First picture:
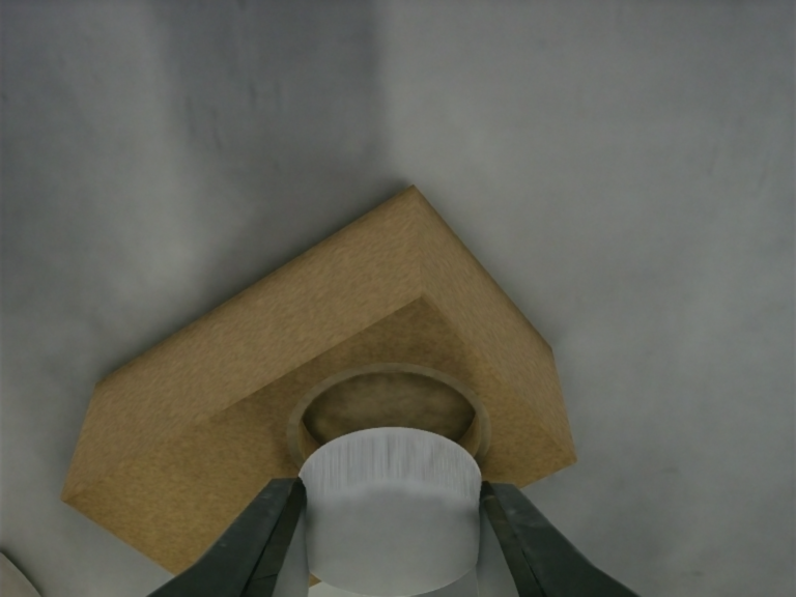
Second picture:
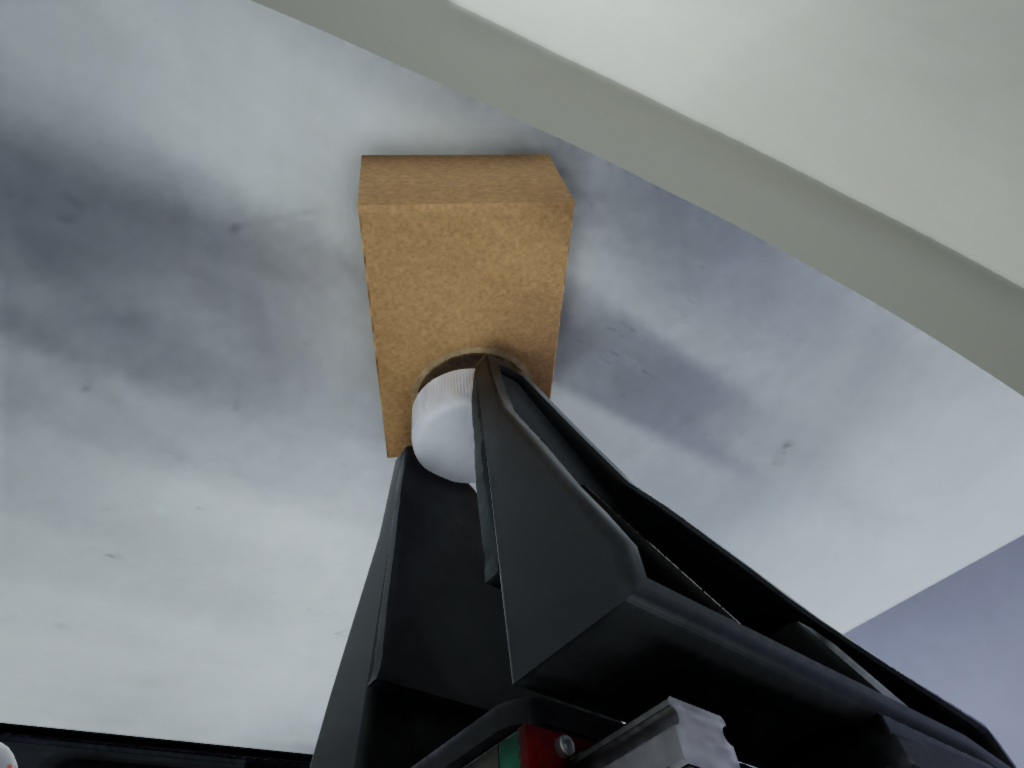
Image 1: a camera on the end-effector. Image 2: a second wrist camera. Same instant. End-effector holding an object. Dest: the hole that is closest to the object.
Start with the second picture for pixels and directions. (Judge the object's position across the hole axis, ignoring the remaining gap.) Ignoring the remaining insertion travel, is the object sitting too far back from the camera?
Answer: No.
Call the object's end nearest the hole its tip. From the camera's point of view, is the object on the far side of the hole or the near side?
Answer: The near side
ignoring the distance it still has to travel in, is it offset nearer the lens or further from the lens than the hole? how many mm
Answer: nearer the lens, 1.8 mm
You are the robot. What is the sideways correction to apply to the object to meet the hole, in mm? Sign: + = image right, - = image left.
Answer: +1.7 mm
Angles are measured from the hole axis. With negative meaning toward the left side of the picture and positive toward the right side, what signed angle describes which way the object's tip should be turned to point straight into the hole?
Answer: -3°
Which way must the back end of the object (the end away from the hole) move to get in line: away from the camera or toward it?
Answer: Away from the camera
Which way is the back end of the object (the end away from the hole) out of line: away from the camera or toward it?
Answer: Toward it
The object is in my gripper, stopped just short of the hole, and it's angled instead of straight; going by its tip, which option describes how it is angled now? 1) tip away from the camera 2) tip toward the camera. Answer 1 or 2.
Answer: 1
